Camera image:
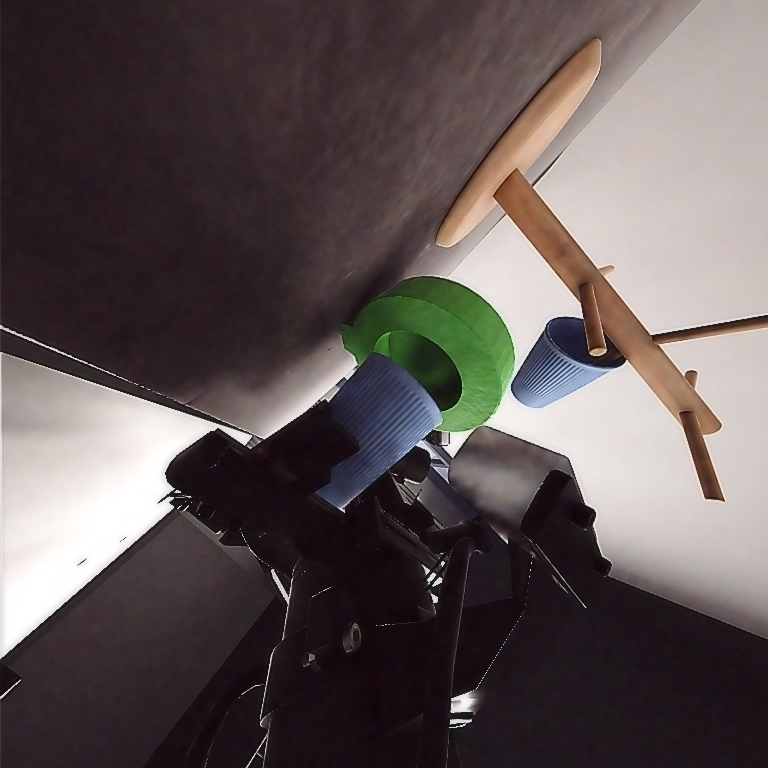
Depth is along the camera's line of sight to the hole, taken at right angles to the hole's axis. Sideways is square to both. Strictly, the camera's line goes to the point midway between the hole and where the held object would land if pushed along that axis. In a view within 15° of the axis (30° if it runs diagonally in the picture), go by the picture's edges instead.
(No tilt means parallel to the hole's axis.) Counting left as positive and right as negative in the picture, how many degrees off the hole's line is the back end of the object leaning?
4°

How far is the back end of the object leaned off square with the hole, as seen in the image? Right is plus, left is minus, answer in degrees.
-4°

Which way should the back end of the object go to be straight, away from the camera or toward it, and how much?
Toward the camera, 20 degrees.
